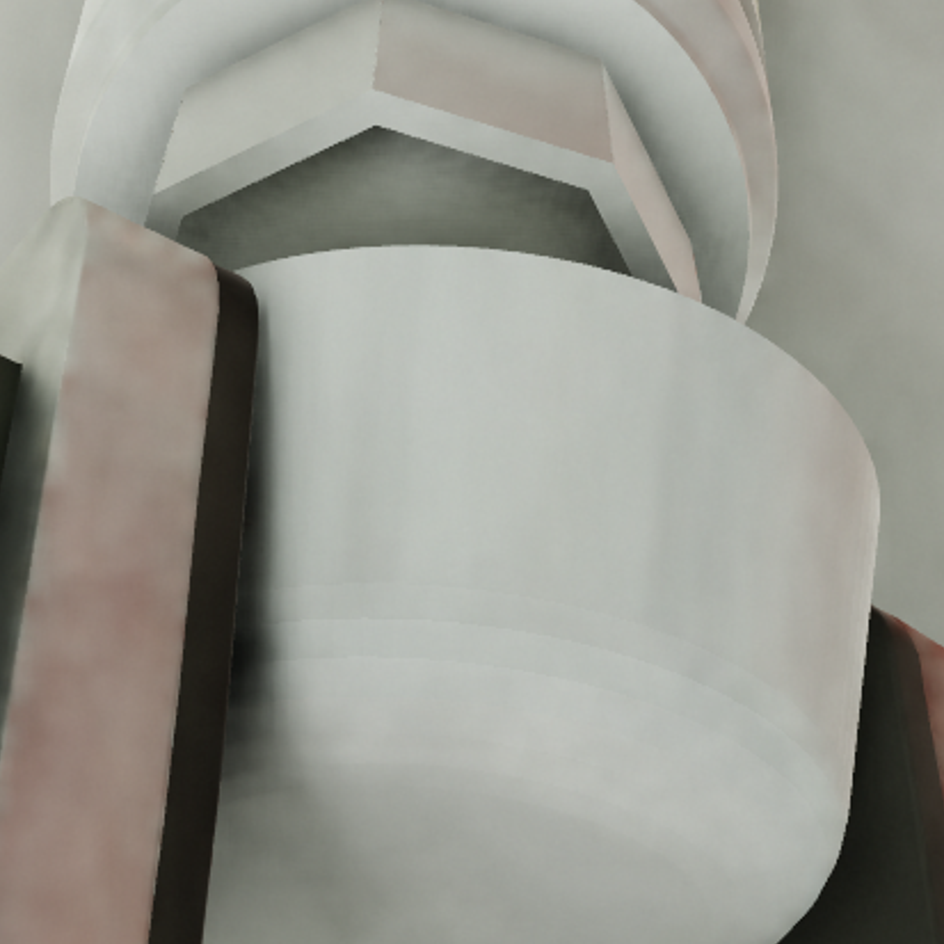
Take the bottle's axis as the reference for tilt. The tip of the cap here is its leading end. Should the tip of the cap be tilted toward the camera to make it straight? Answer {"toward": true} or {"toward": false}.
{"toward": false}

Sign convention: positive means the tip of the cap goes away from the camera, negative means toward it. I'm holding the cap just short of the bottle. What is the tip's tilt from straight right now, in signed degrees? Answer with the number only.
-23

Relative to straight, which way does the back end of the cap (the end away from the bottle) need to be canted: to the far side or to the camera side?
Camera side

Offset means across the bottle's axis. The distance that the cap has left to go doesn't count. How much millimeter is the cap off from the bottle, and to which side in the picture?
2 mm to the right

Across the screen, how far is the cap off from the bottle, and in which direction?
2 mm to the right

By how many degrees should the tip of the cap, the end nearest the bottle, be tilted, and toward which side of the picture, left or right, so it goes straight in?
2° to the left

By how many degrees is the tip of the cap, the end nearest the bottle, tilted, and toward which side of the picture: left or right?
2° to the right
